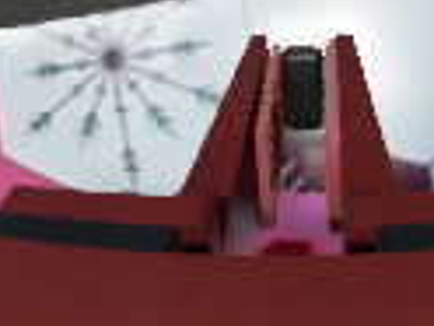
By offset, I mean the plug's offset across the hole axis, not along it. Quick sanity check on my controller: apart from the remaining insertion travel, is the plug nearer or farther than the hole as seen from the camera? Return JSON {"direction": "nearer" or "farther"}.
{"direction": "nearer"}
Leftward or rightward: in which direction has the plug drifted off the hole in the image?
Rightward
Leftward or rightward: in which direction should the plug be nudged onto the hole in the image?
Leftward
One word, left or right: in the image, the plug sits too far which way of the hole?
right
